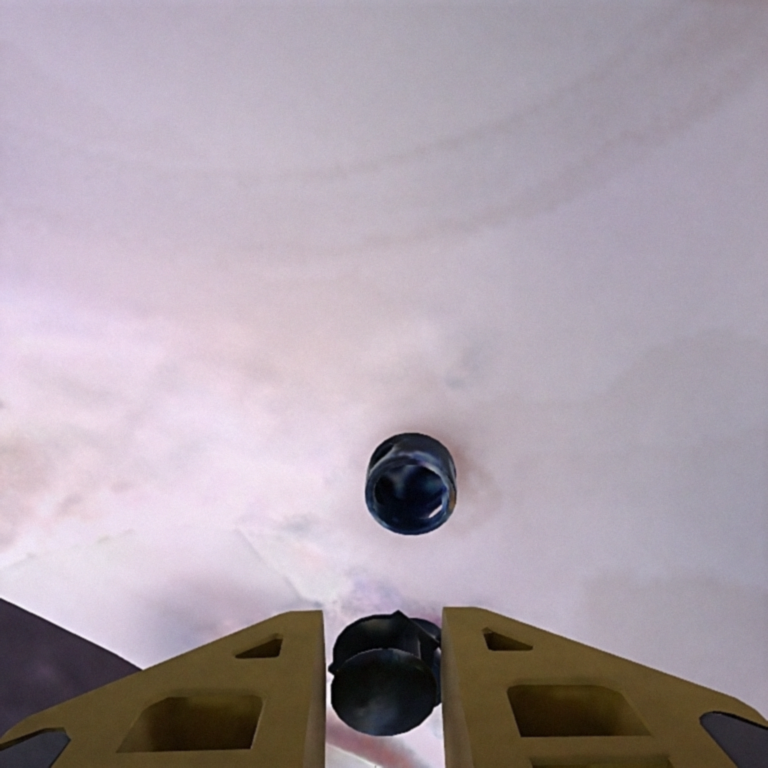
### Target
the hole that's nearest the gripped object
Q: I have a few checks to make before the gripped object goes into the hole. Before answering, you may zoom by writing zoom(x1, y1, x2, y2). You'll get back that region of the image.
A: zoom(150, 358, 560, 768)
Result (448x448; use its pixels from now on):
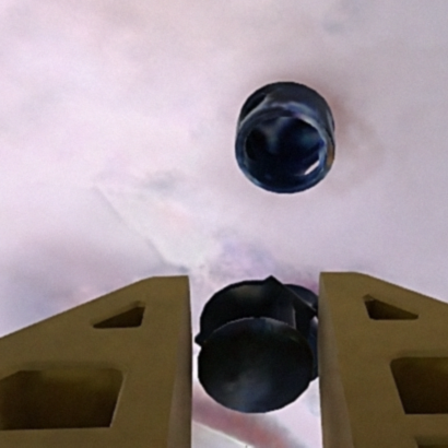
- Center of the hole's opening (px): (284, 153)
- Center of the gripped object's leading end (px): (254, 322)
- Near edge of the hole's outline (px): (287, 117)
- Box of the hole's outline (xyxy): [243, 117, 326, 188]
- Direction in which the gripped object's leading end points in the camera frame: [-0.02, -0.39, 0.92]
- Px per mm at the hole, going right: 6.2
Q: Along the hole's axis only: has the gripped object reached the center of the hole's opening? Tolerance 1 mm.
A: No
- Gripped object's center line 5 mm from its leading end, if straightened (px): (252, 354)
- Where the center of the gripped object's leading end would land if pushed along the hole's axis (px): (268, 153)
